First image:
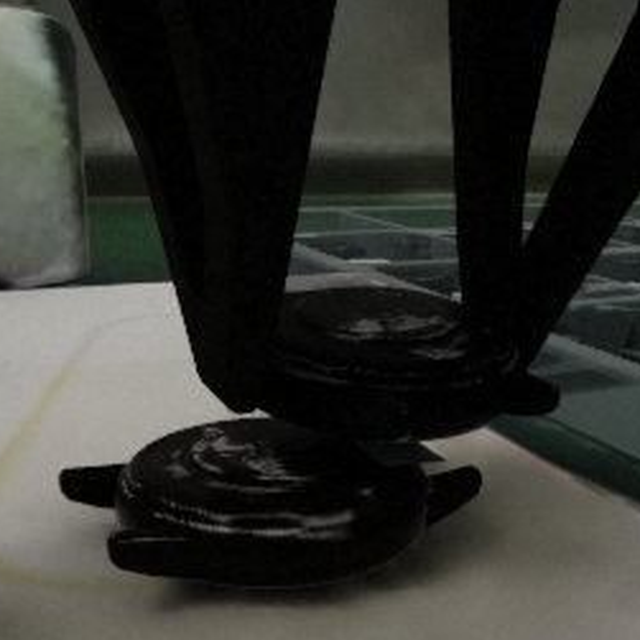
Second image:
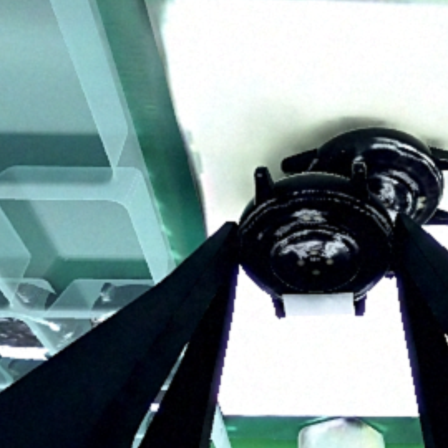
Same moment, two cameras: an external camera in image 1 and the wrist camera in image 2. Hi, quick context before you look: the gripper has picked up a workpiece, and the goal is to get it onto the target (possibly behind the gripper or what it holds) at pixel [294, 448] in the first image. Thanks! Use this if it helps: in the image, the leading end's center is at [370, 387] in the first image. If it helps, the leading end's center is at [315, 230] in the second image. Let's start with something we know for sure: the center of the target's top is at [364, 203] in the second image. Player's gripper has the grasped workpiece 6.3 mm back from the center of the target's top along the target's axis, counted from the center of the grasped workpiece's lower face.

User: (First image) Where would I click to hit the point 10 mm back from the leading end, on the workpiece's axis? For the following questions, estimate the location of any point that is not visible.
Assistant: [376, 325]
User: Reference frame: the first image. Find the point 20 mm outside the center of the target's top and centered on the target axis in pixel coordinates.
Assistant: [294, 312]
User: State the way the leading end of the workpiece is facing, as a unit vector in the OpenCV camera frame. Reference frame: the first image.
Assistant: [-0.11, 0.91, 0.40]
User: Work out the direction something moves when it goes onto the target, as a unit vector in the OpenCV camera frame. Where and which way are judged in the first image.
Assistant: [-0.04, 0.95, 0.31]
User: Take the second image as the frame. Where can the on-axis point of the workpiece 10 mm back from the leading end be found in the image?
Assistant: [315, 256]
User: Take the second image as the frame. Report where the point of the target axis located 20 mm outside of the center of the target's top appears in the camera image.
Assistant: [373, 260]
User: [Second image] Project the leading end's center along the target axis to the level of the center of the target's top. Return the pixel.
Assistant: [315, 214]
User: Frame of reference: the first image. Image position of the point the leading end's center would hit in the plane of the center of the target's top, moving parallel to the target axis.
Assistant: [369, 425]
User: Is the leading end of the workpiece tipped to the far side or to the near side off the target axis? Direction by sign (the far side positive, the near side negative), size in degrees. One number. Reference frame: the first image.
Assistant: +6.0
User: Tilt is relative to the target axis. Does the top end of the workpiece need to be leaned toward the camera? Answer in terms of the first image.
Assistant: No
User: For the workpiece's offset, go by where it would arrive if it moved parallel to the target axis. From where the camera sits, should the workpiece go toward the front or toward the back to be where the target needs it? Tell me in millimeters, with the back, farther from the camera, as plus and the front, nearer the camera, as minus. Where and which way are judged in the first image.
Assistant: -11 mm
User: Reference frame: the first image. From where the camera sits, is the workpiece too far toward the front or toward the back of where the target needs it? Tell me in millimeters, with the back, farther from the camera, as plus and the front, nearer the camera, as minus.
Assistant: +11 mm
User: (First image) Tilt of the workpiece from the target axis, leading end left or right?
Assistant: left
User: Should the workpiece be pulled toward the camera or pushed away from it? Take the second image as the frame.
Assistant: pulled
